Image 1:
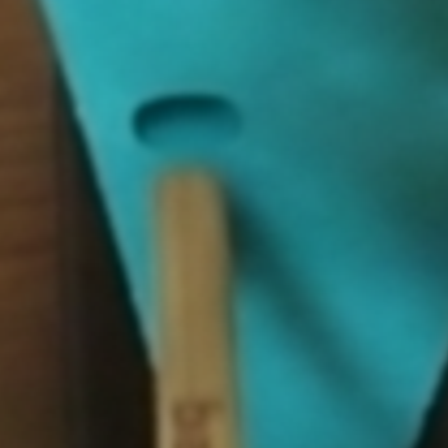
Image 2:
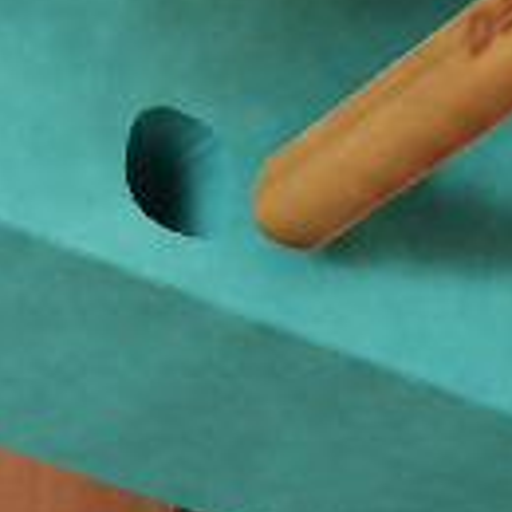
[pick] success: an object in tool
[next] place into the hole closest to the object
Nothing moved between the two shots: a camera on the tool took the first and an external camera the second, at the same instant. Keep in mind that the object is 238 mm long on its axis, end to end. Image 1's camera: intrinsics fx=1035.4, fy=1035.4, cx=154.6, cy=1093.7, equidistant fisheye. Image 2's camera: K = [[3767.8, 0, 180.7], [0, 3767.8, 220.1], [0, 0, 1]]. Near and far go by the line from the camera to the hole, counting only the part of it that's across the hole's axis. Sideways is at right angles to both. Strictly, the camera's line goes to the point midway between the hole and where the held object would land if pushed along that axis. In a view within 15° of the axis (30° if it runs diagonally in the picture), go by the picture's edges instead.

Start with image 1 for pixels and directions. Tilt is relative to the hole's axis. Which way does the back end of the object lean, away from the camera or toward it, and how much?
Toward the camera, 3.2 degrees.
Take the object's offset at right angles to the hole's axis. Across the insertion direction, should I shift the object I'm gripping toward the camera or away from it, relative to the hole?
I should shift it toward the camera.
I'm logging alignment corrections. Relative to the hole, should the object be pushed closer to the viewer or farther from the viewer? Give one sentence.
It should be pushed closer to the viewer.
